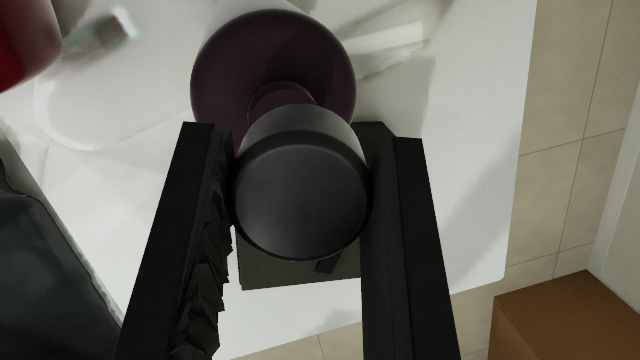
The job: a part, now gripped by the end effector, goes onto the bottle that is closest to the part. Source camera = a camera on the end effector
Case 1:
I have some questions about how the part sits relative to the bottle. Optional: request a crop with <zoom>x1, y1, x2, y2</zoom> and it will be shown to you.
<zoom>170, 0, 420, 250</zoom>
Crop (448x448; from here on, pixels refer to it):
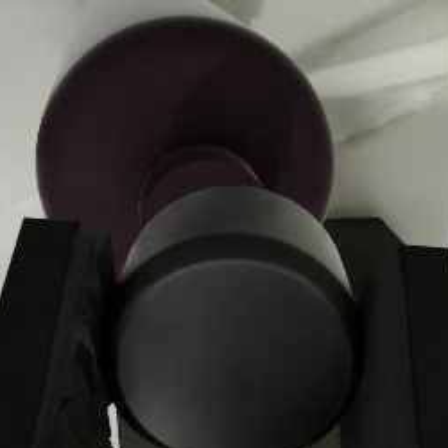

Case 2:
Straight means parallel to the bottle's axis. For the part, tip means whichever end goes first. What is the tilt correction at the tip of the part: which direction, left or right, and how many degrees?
Left, 9°

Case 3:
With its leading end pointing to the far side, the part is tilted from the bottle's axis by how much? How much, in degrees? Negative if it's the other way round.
6

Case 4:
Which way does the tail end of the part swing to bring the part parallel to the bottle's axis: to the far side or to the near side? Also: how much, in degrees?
far side, 6°

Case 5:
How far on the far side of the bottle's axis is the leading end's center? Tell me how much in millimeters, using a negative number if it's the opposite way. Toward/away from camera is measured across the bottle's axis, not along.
-1.5
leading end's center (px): [235, 292]
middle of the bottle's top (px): [208, 225]
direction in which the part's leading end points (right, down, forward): [-0.03, -0.45, 0.89]
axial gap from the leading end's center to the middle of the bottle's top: 32.7 mm
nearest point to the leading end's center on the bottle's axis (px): [235, 301]
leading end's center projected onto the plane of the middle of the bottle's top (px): [208, 217]
